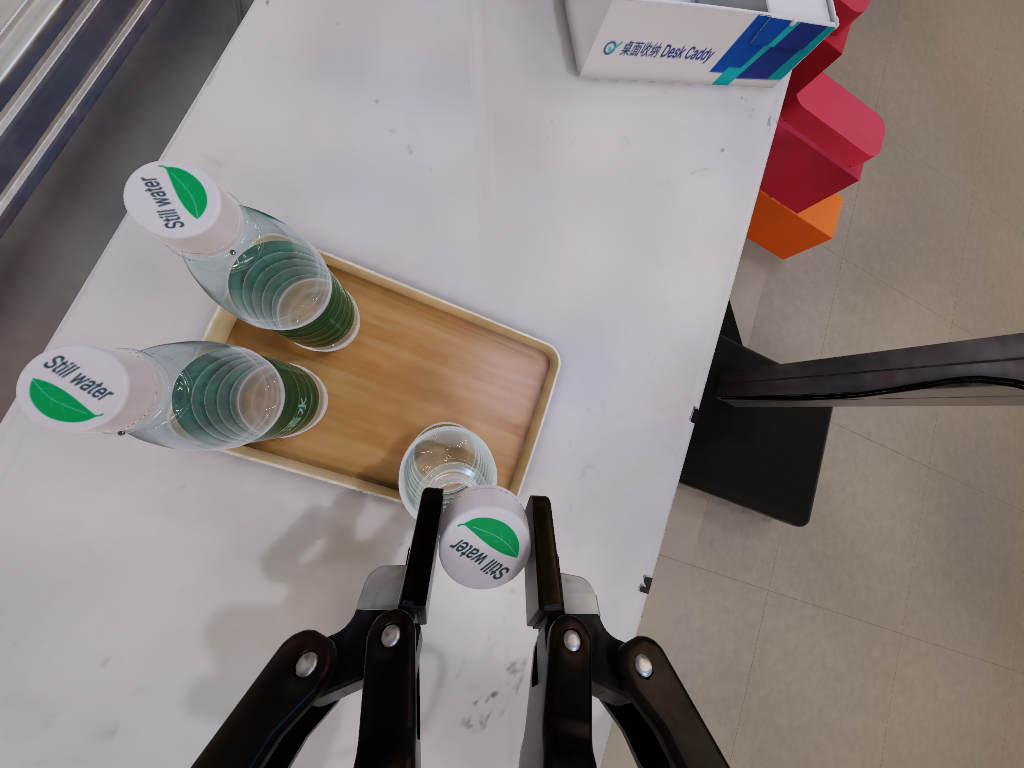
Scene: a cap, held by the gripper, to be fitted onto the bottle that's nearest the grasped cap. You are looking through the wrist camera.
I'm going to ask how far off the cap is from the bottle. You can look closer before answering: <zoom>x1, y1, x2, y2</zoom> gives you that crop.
<zoom>410, 450, 570, 610</zoom>
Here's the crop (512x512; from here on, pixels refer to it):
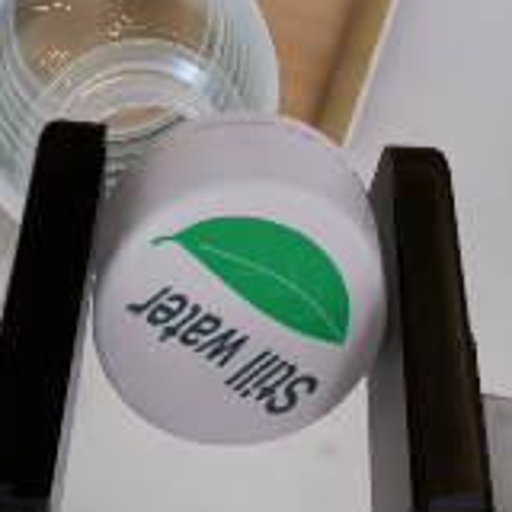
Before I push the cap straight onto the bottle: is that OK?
No. Swing the cap's back end 10° right and 11° closer to the camera, pivoting on its leading end. Move the cap 0.0097 m left and 0.0038 m closer to the camera. Then push it straight on.
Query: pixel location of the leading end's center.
(237, 236)
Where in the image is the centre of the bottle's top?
(142, 188)
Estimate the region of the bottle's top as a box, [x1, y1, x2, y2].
[46, 93, 235, 286]
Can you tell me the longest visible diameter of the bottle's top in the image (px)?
200 px
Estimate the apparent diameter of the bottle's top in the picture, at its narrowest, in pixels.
183 px
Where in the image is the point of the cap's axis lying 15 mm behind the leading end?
(241, 317)
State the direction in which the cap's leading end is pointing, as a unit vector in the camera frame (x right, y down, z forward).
[-0.11, -0.16, 0.98]
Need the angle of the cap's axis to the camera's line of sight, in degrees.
32°
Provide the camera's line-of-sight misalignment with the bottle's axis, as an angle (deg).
17°
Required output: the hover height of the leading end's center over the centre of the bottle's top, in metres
0.0188 m
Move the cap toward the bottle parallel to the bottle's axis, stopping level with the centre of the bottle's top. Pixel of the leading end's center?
(218, 189)
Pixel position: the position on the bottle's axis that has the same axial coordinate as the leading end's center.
(150, 235)
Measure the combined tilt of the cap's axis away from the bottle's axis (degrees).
15°
